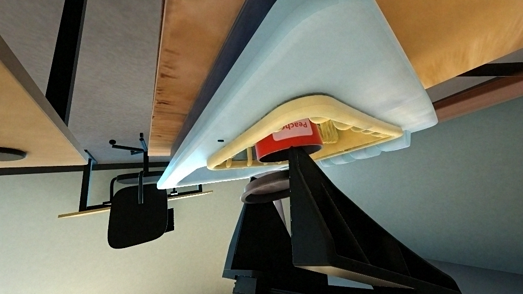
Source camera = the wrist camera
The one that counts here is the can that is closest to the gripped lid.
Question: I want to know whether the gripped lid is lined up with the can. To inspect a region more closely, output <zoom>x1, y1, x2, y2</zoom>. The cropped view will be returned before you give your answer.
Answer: <zoom>170, 70, 370, 270</zoom>
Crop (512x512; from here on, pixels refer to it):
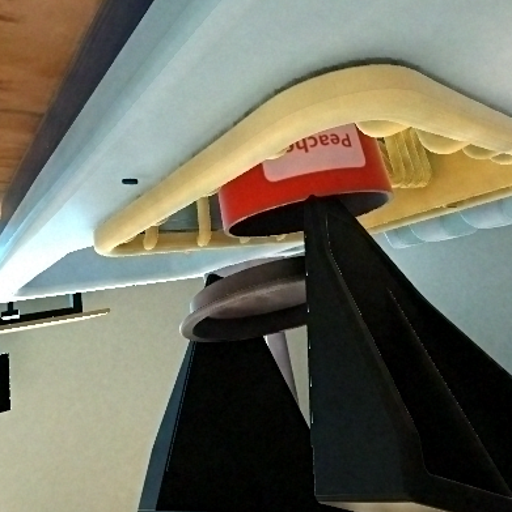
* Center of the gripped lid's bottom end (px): (273, 289)
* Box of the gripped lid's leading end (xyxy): [190, 253, 356, 316]
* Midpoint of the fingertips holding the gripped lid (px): (266, 241)
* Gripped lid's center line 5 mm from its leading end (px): (277, 304)
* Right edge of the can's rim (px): (388, 199)
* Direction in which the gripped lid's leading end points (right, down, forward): [-0.21, -0.85, 0.49]
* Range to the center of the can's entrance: 14.8 cm
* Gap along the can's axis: 0.0236 m
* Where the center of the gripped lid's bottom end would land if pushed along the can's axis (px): (260, 223)

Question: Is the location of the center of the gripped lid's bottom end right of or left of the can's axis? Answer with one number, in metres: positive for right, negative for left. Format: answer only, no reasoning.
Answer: -0.0171

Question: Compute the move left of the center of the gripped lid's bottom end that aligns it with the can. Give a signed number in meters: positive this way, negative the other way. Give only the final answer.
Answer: -0.0171

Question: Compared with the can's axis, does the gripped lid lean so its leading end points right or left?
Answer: Left

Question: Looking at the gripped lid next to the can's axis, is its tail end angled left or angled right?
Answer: Right

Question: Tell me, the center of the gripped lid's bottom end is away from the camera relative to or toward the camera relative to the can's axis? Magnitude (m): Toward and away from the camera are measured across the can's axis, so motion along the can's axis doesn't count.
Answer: Can't tell exactly from this view: somewhere between 0.0160 m toward and 0.0040 m toward. A closer look or another angle would help.

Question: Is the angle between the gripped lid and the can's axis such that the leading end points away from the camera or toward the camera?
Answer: Away
